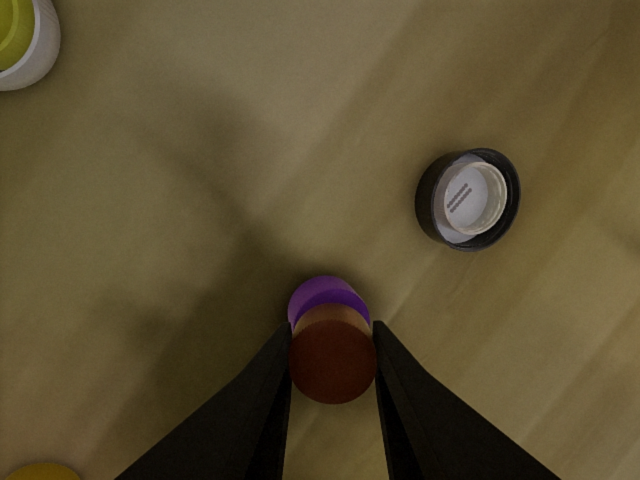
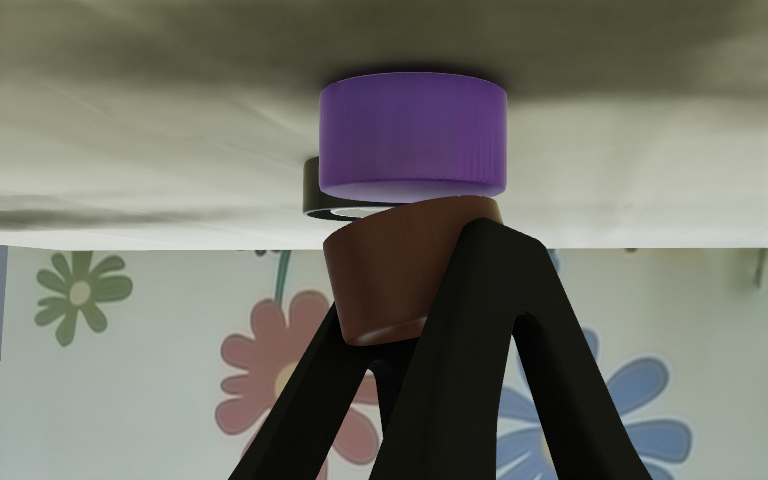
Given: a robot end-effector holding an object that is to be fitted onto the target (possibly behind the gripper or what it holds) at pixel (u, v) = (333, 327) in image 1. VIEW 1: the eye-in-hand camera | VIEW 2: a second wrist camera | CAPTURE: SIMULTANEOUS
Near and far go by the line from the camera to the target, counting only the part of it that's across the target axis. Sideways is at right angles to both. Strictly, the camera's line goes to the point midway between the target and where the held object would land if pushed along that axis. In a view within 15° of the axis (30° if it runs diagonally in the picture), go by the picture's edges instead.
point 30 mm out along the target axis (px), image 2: [411, 373]
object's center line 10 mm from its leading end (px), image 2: [424, 284]
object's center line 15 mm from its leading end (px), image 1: [332, 361]
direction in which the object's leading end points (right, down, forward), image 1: [0.04, -0.13, 0.99]
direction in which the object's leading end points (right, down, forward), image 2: [-0.23, -0.95, 0.21]
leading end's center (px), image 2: [409, 225]
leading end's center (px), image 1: [332, 340]
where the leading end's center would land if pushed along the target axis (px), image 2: [410, 191]
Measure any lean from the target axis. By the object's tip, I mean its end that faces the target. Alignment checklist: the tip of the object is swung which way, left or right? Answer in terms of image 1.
right
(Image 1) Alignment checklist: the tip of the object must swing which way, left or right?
left
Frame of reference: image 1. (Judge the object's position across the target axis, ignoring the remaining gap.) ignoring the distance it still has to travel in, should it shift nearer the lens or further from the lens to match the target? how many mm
nearer the lens, 1.2 mm
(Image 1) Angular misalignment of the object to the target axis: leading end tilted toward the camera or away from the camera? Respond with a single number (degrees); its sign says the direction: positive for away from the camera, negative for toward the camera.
11.1
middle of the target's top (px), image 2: [412, 193]
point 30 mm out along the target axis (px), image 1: [359, 374]
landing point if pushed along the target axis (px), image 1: [328, 332]
